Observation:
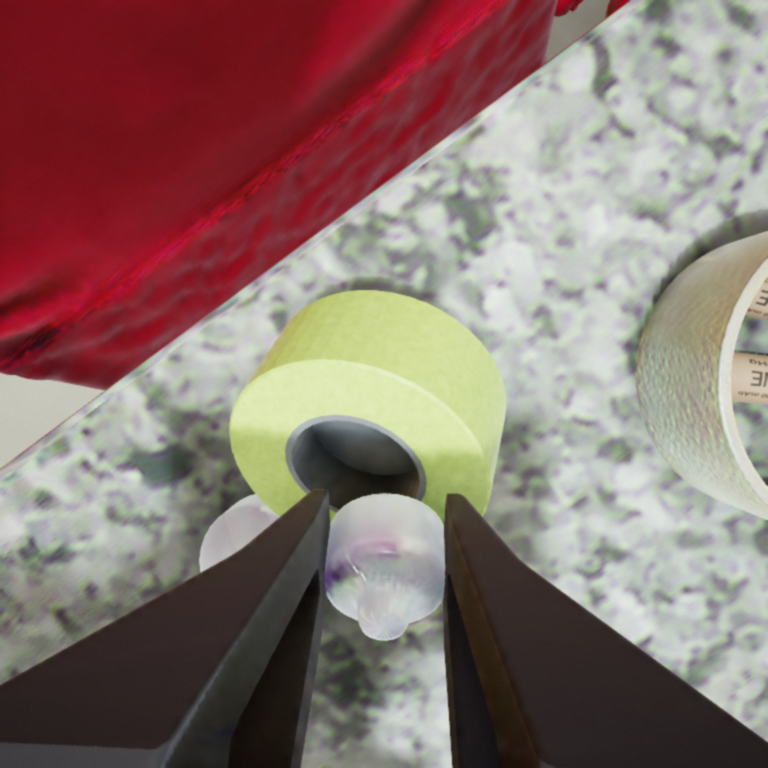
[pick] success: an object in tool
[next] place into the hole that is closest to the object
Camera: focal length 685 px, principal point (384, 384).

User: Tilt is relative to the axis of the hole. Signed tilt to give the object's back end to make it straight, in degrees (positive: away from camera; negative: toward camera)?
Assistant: +7.4°
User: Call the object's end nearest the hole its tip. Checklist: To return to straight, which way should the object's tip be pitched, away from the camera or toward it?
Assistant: The tip should be pitched 7.4° toward the camera.
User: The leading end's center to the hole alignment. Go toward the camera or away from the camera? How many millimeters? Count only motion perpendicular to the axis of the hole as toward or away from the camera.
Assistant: Toward, 0.5 mm
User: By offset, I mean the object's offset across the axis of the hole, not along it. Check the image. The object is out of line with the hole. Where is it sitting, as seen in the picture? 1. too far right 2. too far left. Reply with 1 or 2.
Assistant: 1
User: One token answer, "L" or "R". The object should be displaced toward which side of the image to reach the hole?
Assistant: L
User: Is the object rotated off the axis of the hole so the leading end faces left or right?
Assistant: Left
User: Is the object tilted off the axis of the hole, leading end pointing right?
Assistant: No
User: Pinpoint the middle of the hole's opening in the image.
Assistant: (354, 471)
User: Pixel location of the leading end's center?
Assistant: (387, 534)
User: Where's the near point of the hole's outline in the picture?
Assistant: (368, 426)
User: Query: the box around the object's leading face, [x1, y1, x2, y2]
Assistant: [328, 491, 446, 573]
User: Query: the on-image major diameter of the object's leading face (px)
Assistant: 119 px
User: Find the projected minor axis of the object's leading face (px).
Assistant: 82 px
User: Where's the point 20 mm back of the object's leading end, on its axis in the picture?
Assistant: (383, 623)
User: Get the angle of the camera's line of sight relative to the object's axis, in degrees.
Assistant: 47.3°
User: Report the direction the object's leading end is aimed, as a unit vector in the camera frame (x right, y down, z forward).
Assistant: [0.04, -0.57, 0.82]
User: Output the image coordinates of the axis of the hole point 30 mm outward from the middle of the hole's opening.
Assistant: (304, 594)
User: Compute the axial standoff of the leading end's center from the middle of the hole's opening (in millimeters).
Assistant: 11.6 mm
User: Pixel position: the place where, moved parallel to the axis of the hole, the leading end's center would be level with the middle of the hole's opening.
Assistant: (401, 490)
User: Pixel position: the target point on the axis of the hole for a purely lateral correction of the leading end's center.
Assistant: (337, 513)
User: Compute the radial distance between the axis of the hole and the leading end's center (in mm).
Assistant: 10.4 mm
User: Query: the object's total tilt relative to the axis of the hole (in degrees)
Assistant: 13.3°
